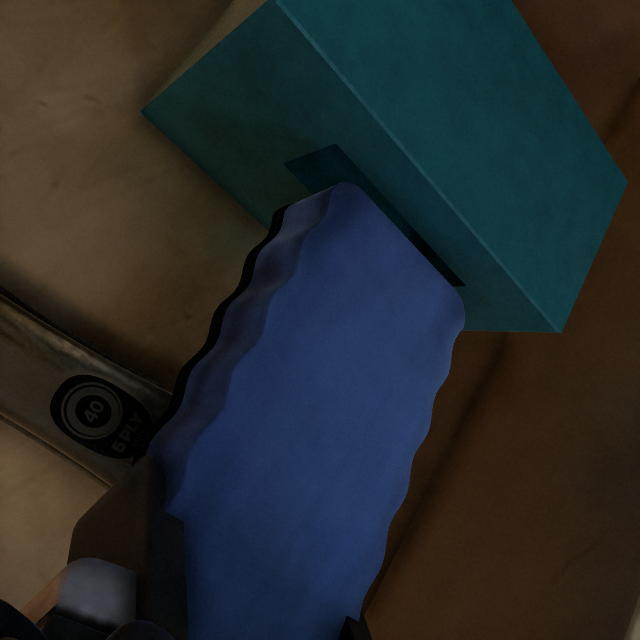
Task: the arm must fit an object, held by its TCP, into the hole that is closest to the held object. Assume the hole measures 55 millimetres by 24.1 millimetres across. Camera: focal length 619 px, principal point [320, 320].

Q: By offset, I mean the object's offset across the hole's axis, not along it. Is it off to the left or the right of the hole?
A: right
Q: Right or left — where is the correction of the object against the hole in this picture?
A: Left
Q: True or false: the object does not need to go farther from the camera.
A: False
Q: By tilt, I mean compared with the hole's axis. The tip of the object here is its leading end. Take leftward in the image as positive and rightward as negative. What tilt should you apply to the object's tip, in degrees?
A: -5°
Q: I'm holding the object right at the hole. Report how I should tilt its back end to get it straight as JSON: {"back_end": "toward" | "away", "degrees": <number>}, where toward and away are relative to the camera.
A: {"back_end": "away", "degrees": 8}
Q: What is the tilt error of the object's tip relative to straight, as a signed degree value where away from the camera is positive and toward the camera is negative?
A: +8°
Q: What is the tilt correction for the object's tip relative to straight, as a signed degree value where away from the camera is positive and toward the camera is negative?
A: -8°
